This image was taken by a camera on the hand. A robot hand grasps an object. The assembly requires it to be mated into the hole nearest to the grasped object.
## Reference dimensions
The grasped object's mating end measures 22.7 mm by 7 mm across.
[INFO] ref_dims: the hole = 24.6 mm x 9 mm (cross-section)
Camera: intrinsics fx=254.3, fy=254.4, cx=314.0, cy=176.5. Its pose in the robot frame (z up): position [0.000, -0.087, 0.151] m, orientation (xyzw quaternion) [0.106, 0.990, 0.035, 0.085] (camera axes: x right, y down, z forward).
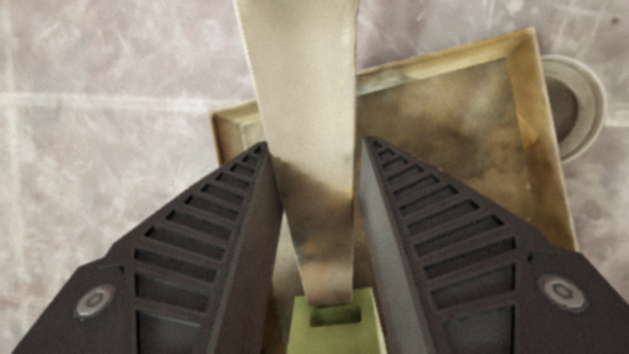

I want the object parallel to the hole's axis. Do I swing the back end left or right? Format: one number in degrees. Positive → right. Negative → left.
-7

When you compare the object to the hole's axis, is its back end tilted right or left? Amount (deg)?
Right, 7°

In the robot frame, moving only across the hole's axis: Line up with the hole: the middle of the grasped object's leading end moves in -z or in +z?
+z

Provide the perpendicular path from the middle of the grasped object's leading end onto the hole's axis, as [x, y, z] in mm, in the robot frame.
[-2.3, 3.3, 7.5]

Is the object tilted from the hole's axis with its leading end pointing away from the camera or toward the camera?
Away

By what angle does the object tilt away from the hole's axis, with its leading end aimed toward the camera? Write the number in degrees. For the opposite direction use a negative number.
-12

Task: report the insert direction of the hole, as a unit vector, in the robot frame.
[0.00, 0.91, -0.41]

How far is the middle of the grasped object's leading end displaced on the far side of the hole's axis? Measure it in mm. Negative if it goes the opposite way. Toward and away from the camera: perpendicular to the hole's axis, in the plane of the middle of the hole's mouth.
+8.5

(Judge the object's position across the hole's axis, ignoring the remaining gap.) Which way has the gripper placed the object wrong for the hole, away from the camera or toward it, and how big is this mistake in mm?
Away from the camera, 8.5 mm.

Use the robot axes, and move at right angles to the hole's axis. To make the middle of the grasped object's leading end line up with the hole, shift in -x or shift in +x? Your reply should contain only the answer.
-x

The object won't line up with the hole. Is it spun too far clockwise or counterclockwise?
It's spun 3° too far counterclockwise.

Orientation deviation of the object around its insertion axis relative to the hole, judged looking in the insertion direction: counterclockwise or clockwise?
counterclockwise

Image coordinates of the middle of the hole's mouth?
[335, 315]

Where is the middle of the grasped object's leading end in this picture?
[329, 298]

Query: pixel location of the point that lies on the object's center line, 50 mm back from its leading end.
[322, 233]

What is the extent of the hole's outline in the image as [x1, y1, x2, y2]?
[309, 304, 361, 327]

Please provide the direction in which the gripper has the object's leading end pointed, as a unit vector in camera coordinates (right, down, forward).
[0.09, 0.79, 0.61]

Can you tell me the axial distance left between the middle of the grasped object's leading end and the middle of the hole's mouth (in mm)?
1.6 mm

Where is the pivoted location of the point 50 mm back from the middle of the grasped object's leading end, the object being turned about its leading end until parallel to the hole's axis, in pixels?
[301, 221]

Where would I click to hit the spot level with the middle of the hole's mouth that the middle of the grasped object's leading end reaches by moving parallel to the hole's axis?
[330, 300]
